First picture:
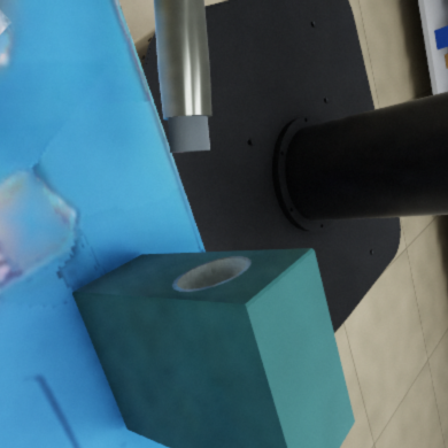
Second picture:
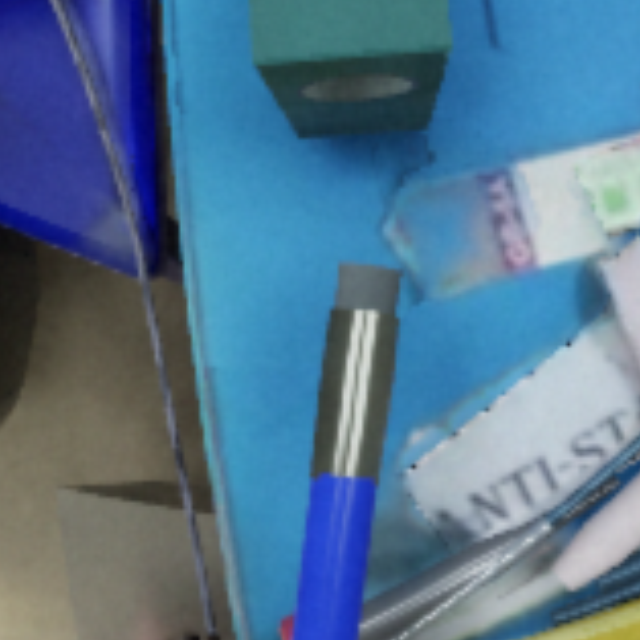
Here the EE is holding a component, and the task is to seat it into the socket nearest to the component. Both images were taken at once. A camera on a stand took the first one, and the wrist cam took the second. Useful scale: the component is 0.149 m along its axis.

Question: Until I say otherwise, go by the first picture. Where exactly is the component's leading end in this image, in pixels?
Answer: [190, 151]
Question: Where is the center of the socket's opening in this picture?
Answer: [211, 272]
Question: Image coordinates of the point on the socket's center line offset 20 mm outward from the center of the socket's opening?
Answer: [182, 179]
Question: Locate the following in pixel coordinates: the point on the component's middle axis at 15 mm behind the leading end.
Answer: [183, 65]
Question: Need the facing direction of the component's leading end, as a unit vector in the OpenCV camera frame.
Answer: [0.07, 0.98, 0.20]
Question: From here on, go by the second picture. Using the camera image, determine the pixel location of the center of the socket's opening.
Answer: [357, 88]
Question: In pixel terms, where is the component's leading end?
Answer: [370, 267]
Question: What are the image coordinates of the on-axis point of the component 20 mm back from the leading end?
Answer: [352, 420]
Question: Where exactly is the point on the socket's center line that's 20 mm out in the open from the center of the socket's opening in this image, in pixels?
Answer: [368, 232]
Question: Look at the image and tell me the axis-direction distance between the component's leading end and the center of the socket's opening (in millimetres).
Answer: 24.8 mm
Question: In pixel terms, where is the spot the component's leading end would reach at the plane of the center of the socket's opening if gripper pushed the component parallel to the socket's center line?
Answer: [357, 81]
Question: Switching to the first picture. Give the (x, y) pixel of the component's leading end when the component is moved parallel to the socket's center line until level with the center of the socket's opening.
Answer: [226, 273]
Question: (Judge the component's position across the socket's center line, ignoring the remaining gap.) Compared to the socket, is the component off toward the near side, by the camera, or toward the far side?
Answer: Toward the near side, 3.0 mm.
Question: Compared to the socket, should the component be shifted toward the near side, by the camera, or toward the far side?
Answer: Toward the far side, 3.0 mm.
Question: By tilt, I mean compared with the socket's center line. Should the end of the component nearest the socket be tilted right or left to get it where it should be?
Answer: right
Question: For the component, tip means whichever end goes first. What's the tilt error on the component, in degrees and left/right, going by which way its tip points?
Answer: 13° left
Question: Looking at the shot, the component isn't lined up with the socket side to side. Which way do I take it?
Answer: Left
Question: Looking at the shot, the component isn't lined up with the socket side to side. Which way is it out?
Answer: Right
